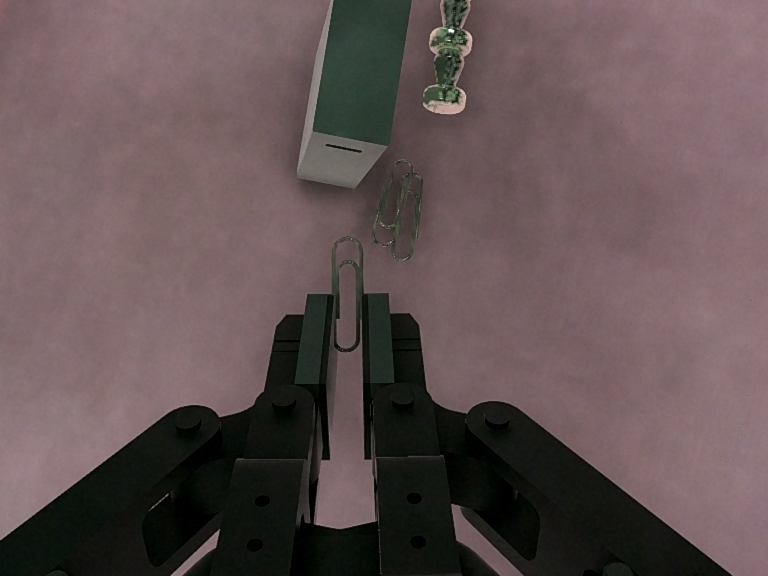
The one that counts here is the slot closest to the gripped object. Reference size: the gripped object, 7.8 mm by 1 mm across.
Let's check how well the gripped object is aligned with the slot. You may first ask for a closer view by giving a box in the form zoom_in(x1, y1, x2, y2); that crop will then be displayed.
zoom_in(190, 100, 510, 420)
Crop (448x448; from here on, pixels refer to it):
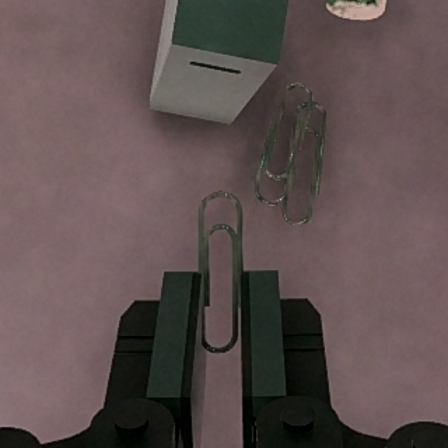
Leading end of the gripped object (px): [220, 190]
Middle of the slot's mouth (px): [215, 67]
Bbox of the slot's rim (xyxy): [189, 61, 241, 73]
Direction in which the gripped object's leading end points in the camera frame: [-0.01, -0.99, 0.13]
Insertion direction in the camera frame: [0.15, -0.99, 0.08]
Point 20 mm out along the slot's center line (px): [197, 176]
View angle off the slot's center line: 76°
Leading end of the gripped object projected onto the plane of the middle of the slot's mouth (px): [240, 65]
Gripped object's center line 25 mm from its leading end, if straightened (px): [197, 332]
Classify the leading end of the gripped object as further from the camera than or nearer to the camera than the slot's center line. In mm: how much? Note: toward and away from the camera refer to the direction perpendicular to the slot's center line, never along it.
Nearer, 4.7 mm
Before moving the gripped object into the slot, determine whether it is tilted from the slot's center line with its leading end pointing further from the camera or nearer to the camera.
Further
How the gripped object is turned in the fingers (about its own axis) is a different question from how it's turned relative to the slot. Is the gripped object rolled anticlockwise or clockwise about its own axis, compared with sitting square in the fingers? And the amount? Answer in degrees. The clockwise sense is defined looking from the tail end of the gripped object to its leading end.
Anticlockwise, 5°
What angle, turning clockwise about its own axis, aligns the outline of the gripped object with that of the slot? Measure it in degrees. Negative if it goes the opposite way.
15
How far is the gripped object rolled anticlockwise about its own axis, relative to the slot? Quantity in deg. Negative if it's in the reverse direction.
15
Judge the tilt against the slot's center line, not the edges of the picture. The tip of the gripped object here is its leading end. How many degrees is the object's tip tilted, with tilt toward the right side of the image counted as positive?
-9°
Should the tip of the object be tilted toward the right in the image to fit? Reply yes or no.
yes
